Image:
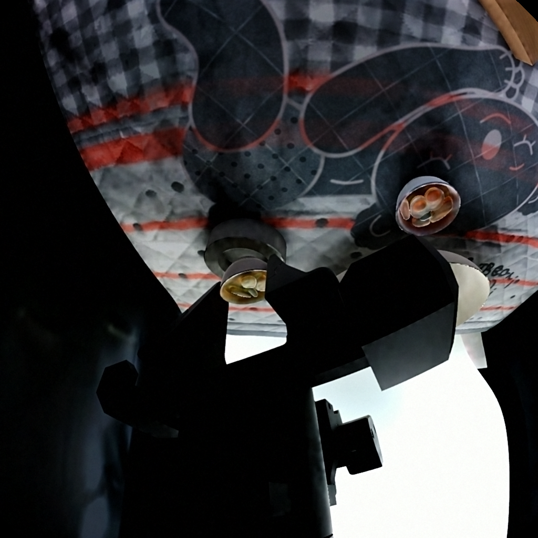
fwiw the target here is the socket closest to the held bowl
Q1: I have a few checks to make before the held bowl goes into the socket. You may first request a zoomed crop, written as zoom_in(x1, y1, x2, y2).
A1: zoom_in(180, 210, 310, 340)
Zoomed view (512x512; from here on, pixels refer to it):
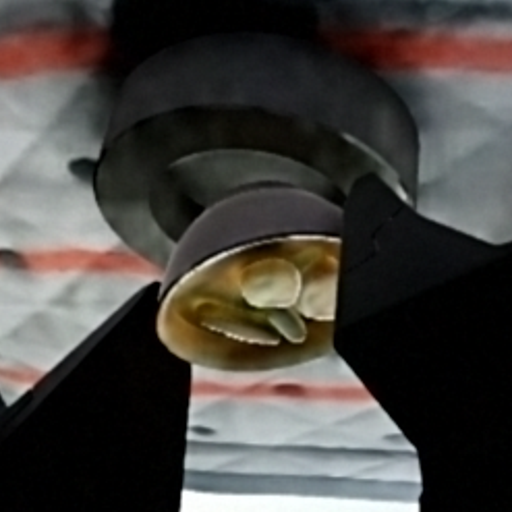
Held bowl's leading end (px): [257, 218]
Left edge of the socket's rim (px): [148, 198]
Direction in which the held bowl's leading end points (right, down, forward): [-0.22, -0.79, 0.58]
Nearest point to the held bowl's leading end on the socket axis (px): [248, 236]

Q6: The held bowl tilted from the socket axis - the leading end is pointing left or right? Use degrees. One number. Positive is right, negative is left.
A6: -17
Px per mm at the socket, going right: 5.2
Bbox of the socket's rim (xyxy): [148, 148, 356, 273]
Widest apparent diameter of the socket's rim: 210 px
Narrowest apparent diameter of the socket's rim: 121 px
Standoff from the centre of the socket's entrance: 4.6 mm

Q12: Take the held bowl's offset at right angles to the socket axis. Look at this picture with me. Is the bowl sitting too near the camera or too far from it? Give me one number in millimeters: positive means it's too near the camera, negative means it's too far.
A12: +6.2 mm

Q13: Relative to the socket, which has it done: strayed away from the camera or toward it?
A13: toward
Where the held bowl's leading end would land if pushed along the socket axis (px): [260, 198]

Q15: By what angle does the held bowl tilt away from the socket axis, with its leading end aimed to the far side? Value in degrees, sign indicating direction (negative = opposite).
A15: 5

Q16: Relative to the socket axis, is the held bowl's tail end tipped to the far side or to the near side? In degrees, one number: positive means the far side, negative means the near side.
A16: -5
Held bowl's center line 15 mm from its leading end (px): [271, 285]
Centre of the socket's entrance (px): [251, 216]
